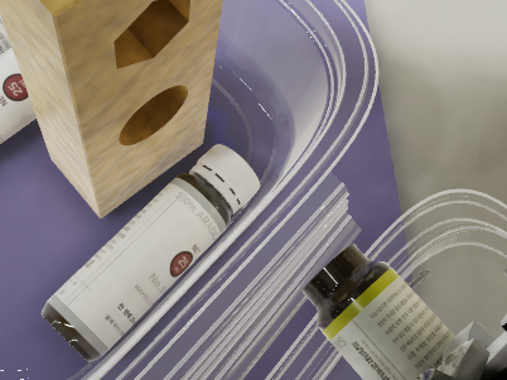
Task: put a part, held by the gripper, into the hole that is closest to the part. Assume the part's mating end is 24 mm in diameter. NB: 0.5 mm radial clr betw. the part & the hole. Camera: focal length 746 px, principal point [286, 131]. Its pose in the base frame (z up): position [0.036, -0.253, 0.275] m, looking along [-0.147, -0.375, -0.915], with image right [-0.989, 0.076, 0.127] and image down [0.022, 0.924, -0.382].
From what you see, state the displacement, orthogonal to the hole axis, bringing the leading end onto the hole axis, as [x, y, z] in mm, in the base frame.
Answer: [4.1, 3.2, -11.6]
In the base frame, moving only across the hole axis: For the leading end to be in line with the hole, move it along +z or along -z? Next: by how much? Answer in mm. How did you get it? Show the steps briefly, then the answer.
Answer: Move right ≈ -8.0 mm, along [-0.77, -0.59, 0.26]
Move farther from the camera ≈ 9.9 mm, along [-0.20, -0.16, -0.97]
z: -8.0 × 0.26 + 9.9 × -0.97 = -11.7 mm
Final answer: -z, 11.7 mm
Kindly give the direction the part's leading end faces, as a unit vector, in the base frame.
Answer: [0.60, -0.80, -0.04]
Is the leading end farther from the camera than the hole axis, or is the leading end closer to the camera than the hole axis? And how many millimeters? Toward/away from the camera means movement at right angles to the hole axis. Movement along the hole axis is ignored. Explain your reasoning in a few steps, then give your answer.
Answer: Leading end at [328, 267], hole at [154, 115]
Gap along the axis ≈ 65.7 mm
Pushed straight in, it lands at [167, 88]
Its miss has a component of 12.1 px closer to the camera
Scale that way ≈ 1.22 px/mm
Offset = 12.1 / 1.22 = 9.9 mm
Final answer: Closer, 9.9 mm
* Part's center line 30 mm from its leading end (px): [409, 358]
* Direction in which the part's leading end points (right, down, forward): [-0.66, -0.71, 0.25]
